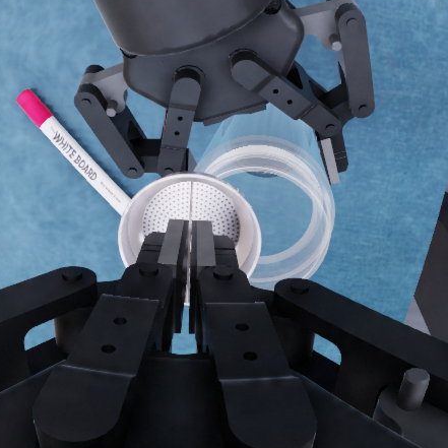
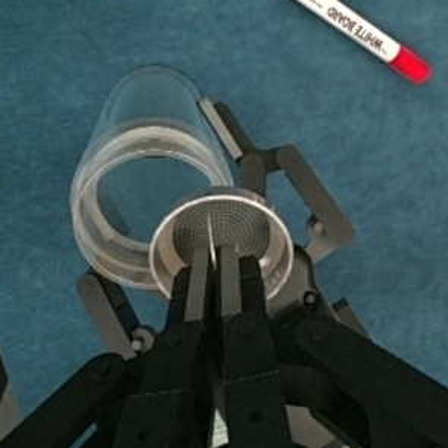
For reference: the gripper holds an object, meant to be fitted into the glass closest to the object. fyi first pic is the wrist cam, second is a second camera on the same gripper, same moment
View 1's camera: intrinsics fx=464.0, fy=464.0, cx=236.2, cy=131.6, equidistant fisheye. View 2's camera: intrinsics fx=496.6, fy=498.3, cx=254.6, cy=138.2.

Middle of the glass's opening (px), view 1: [255, 236]
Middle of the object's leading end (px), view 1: [190, 228]
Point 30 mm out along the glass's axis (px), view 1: [250, 273]
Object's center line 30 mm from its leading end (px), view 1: [187, 261]
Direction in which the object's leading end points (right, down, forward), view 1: [-0.05, -0.16, 0.99]
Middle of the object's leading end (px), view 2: [221, 235]
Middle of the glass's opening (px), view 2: [154, 222]
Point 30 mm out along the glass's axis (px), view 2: [154, 260]
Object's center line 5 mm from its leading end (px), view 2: [221, 243]
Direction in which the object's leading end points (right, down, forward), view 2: [-0.07, -0.38, 0.92]
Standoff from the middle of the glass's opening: 1.29 cm
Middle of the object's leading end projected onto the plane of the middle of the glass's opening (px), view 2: [217, 221]
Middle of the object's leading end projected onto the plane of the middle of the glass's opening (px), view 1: [196, 215]

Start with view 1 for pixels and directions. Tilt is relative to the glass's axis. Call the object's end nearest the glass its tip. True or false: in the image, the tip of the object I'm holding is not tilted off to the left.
False

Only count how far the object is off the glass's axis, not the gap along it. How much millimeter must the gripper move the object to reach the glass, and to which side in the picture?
25.1 mm to the right

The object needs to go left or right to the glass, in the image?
Right

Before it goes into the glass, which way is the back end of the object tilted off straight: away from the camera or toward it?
The back end is tilted 6° toward the camera.

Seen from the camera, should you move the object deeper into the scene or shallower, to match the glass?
Deeper

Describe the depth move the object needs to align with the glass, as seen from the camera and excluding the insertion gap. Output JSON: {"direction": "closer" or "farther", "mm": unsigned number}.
{"direction": "farther", "mm": 1.9}
